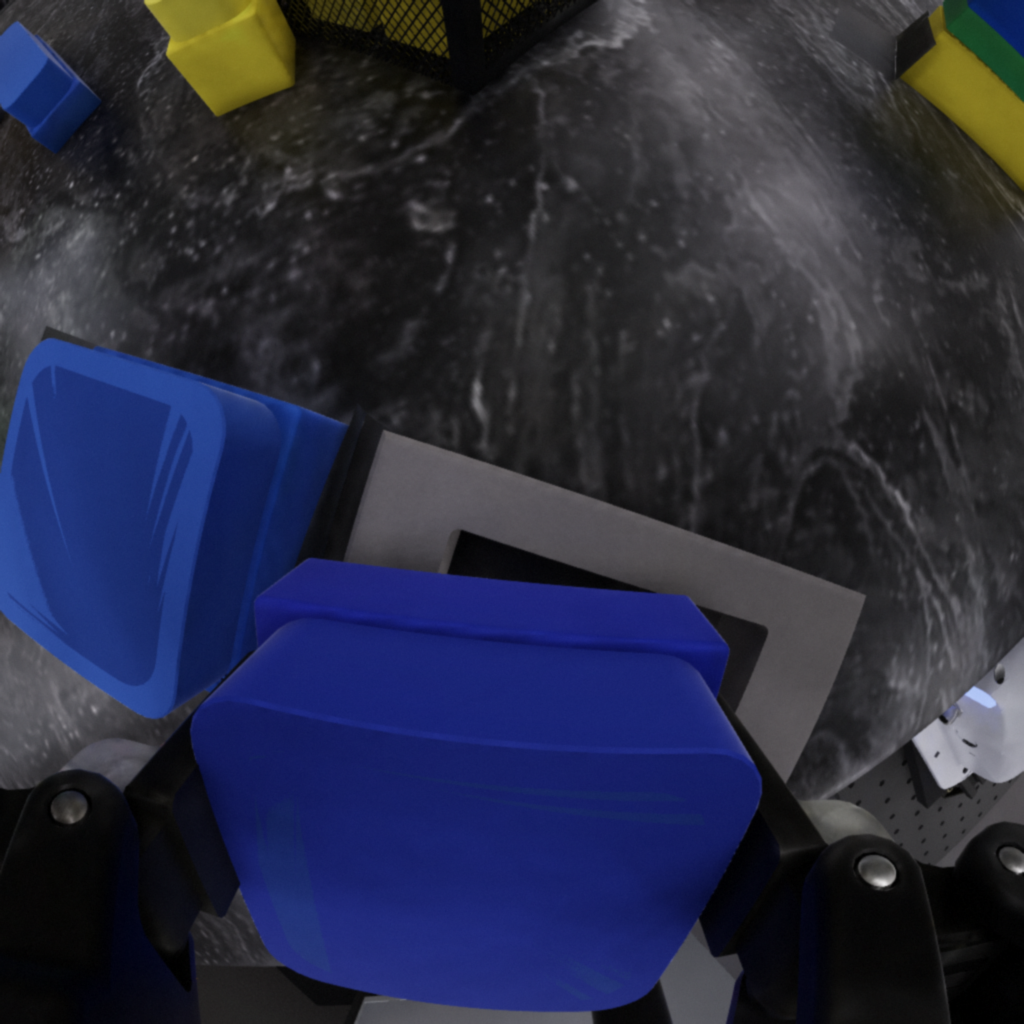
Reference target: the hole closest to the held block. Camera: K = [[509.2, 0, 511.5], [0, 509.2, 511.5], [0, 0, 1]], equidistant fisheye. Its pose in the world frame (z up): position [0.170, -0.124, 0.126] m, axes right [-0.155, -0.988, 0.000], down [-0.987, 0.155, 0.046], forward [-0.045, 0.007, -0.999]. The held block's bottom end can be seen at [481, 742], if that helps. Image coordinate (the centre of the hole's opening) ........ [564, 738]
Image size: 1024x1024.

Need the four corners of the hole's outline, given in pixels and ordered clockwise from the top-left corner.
[452, 526], [770, 627], [646, 879], [366, 814]
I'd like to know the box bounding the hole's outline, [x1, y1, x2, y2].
[366, 526, 770, 879]
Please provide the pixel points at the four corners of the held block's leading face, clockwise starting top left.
[304, 556], [692, 595], [618, 858], [328, 828]
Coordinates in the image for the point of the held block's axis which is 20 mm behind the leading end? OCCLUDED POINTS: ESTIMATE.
[471, 821]
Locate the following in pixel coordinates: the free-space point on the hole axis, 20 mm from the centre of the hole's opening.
[576, 794]
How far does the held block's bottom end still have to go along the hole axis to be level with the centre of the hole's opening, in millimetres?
6.6 mm
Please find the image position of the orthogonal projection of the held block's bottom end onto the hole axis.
[568, 754]
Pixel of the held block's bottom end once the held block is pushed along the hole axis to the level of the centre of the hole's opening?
[483, 726]
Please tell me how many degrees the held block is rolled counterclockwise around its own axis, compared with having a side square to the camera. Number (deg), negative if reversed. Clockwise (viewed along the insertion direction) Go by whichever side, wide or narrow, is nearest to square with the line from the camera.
+1.6
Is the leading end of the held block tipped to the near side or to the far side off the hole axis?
near side
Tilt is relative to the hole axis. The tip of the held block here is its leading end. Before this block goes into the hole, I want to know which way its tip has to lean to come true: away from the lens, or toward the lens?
Away from the lens
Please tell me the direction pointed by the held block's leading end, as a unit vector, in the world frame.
[0.15, -0.05, -0.99]
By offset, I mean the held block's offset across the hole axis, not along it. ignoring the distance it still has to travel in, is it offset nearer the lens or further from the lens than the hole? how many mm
nearer the lens, 3.6 mm
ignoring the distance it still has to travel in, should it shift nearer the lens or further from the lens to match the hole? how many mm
further from the lens, 3.6 mm
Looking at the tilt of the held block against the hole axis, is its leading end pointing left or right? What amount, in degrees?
1.8° right
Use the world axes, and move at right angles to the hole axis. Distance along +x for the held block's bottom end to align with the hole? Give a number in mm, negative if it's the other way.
-5.2
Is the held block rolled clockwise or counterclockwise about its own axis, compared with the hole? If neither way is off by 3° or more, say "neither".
counterclockwise
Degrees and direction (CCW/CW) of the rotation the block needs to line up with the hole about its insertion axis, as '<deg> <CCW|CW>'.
12.7 CW
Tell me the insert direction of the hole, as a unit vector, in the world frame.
[0.00, 0.00, -1.00]
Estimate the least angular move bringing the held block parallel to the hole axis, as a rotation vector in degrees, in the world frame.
[3, 9, 0]
